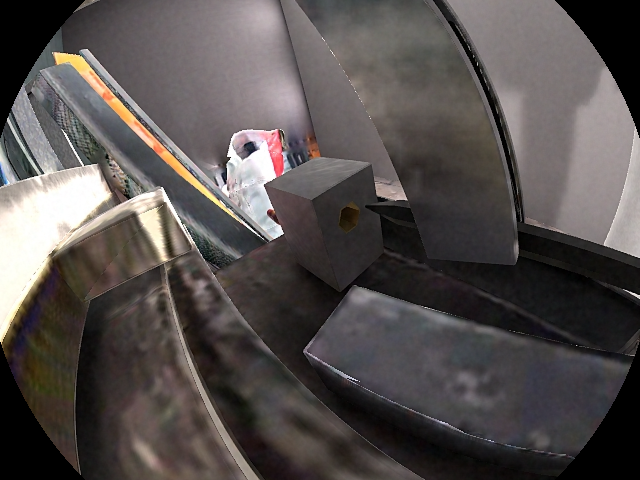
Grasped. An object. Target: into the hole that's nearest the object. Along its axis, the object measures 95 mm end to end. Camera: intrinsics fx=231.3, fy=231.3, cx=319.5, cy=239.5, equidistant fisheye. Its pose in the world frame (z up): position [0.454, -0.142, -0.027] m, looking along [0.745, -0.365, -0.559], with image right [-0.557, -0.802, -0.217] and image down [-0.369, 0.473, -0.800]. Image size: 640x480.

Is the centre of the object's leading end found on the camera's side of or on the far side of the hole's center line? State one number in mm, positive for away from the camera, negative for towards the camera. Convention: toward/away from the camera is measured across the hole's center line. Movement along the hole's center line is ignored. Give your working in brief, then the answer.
Leading end at (365, 206), hole at (349, 217)
Gap along the axis ≈ 3.3 mm
Pushed straight in, it lands at (358, 203)
Its miss has a component of 4.3 px away from the camera
Scale that way ≈ 1.84 px/mm
Offset = 4.3 / 1.84 = 2.3 mm
Answer: 2.3

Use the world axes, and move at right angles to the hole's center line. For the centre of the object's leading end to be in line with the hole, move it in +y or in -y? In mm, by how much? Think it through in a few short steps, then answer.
Move down in the image ≈ 5.6 mm, along [-0.05, 0.63, -0.78]
Move away from the camera ≈ -2.4 mm, along [0.07, -0.78, -0.63]
y: 5.6 × 0.63 + -2.4 × -0.78 = 5.4 mm
Answer: +y, 5.4 mm

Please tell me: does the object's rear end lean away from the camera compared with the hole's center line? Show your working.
If it were straight, the object would be seen about 52° from end-on
It's seen about 51° from end-on
Its rear end leans 52 - 51 = 1° towards the camera, so its leading end points away from the camera
Answer: no

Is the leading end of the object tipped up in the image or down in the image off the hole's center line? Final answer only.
down

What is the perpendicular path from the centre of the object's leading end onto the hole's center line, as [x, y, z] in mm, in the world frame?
[-0.5, 5.3, -2.9]

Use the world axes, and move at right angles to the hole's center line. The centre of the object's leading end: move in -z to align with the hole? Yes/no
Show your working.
Move down in the image ≈ 5.6 mm, along [-0.05, 0.63, -0.78]
Move away from the camera ≈ -2.4 mm, along [0.07, -0.78, -0.63]
z: 5.6 × -0.78 + -2.4 × -0.63 = -2.9 mm
Answer: yes

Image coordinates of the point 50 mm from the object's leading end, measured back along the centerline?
(517, 238)

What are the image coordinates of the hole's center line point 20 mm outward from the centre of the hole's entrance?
(397, 235)

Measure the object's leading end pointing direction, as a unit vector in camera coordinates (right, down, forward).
[-0.63, -0.23, 0.75]
